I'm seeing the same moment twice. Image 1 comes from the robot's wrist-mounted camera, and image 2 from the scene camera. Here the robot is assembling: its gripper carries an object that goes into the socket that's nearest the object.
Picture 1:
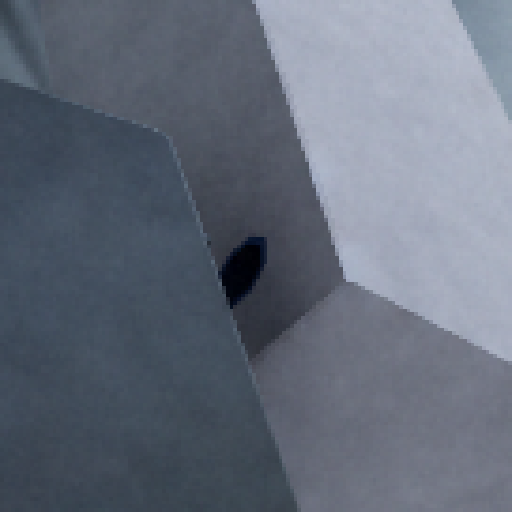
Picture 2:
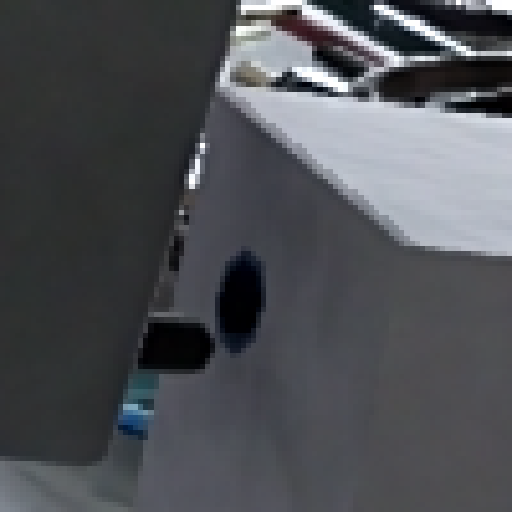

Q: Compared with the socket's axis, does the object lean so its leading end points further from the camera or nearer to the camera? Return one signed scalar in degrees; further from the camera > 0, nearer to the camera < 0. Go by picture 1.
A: -4
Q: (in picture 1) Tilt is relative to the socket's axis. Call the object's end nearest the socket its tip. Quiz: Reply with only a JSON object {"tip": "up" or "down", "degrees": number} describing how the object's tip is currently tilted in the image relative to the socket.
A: {"tip": "up", "degrees": 6}
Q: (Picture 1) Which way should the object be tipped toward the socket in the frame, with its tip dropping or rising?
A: dropping
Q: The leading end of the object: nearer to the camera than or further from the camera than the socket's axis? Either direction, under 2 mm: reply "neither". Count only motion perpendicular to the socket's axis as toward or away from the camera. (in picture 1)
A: Further
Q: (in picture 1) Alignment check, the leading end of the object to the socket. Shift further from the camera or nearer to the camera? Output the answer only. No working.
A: Nearer
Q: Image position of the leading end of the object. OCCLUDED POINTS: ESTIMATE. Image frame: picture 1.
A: (211, 262)
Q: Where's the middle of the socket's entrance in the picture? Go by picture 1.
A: (239, 273)
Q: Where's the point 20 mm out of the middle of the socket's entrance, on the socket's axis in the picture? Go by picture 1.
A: (50, 183)
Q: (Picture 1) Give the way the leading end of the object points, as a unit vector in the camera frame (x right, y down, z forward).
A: [0.83, 0.30, 0.47]
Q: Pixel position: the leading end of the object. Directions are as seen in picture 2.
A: (218, 347)
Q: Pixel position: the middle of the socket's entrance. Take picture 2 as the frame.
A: (240, 301)
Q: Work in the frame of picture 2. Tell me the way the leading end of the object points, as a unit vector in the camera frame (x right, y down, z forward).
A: [0.92, 0.06, 0.39]
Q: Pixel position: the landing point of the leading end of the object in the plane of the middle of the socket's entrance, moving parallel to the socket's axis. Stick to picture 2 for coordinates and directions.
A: (242, 349)
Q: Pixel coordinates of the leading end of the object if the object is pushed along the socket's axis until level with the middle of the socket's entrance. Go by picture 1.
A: (222, 267)
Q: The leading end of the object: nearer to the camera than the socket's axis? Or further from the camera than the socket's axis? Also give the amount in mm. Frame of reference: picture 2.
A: Nearer, 1.0 mm
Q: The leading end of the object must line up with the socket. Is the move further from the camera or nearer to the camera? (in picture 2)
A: Further
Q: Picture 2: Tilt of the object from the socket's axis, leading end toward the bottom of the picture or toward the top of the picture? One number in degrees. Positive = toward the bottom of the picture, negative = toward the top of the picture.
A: -2
